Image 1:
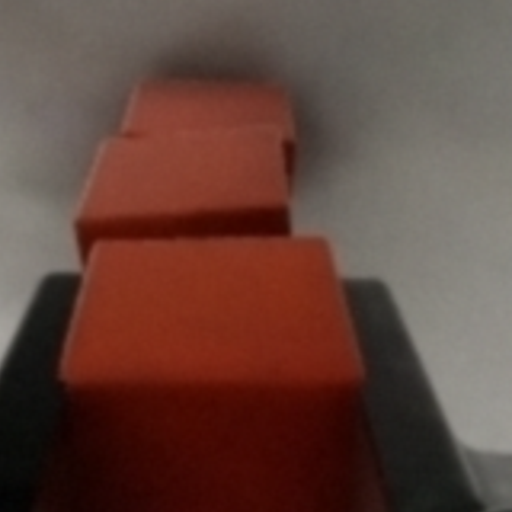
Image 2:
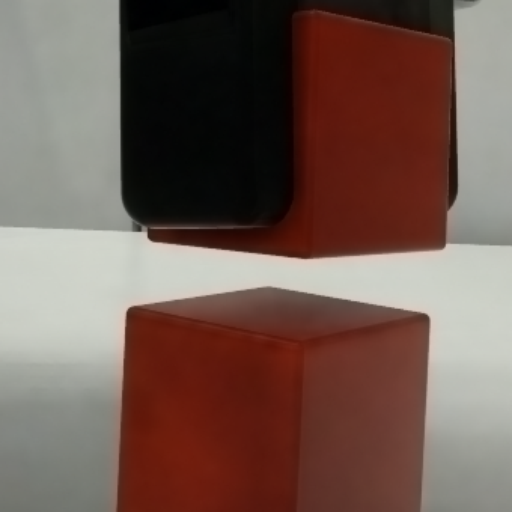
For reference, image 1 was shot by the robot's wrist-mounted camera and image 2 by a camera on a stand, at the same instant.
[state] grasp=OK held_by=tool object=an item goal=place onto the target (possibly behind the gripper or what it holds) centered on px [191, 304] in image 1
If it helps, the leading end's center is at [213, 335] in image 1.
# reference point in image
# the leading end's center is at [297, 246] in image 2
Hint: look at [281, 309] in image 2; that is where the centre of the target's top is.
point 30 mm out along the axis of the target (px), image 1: [176, 491]
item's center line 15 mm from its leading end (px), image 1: [213, 421]
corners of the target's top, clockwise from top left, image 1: [70, 220], [290, 203], [302, 382], [104, 393]
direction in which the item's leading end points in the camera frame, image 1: [0.03, -0.41, 0.91]
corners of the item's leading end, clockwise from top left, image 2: [143, 242], [291, 236], [449, 251], [306, 260]
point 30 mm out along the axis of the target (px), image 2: [294, 50]
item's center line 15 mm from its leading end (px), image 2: [302, 119]
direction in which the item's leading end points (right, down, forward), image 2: [-0.03, 1.00, -0.04]
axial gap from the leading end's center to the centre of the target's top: 7 mm
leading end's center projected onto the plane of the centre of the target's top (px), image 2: [295, 306]
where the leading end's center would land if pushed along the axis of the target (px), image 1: [215, 300]

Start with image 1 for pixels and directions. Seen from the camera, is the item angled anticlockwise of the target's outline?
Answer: No

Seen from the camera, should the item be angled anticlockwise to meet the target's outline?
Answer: Yes

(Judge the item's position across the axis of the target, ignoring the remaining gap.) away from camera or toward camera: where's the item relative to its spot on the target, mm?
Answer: toward camera, 1 mm

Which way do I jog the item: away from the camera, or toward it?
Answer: away

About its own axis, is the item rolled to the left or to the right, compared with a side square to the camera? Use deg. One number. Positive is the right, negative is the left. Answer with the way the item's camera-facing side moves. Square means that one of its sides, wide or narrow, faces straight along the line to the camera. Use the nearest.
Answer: -2

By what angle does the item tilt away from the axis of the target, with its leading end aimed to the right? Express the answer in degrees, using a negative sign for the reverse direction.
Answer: -1

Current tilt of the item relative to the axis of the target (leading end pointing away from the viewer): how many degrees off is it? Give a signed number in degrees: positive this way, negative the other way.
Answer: 2

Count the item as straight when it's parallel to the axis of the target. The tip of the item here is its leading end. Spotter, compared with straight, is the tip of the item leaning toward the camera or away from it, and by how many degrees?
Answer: Away from the camera, 2°

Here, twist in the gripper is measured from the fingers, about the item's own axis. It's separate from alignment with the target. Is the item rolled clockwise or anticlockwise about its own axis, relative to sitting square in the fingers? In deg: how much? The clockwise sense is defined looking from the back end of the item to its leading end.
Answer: 2° anticlockwise
